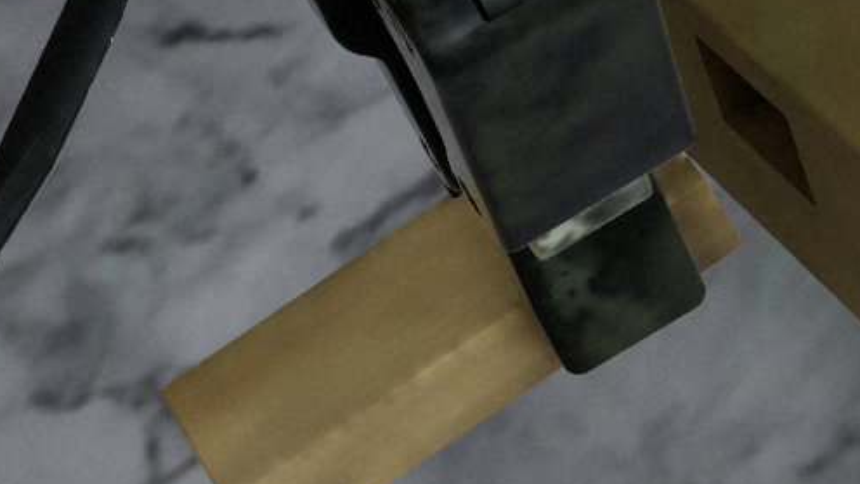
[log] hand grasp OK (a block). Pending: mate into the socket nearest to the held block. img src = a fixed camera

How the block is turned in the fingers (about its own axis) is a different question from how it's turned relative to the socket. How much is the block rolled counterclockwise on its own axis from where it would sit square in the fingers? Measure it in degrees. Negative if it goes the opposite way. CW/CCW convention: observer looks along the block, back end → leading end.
-6

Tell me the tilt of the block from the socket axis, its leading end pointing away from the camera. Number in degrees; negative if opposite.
-9

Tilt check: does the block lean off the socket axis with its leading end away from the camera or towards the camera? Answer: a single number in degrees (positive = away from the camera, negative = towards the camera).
-9

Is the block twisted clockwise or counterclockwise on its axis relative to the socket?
Clockwise

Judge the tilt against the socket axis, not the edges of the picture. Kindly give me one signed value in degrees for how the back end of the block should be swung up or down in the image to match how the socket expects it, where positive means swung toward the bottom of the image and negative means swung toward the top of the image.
-4°

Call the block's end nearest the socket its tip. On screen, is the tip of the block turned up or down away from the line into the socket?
up

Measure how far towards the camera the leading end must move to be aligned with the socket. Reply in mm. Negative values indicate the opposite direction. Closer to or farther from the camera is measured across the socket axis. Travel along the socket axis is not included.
4.2

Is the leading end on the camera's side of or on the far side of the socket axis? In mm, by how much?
Far side, 4.2 mm

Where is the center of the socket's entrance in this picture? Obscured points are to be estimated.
(754, 119)

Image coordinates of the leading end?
(683, 158)

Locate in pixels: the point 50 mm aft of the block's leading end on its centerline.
(373, 368)

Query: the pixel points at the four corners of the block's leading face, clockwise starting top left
(623, 73), (706, 179), (744, 245), (662, 139)

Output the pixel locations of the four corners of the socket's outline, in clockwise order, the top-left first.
(693, 32), (786, 117), (817, 208), (724, 122)

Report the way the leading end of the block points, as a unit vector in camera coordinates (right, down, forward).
[0.83, -0.56, 0.02]

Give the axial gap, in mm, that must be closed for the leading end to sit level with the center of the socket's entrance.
10.1 mm

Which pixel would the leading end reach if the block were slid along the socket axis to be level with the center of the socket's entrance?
(747, 122)

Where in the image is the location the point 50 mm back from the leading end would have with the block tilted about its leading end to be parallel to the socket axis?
(361, 342)

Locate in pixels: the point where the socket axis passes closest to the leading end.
(690, 156)
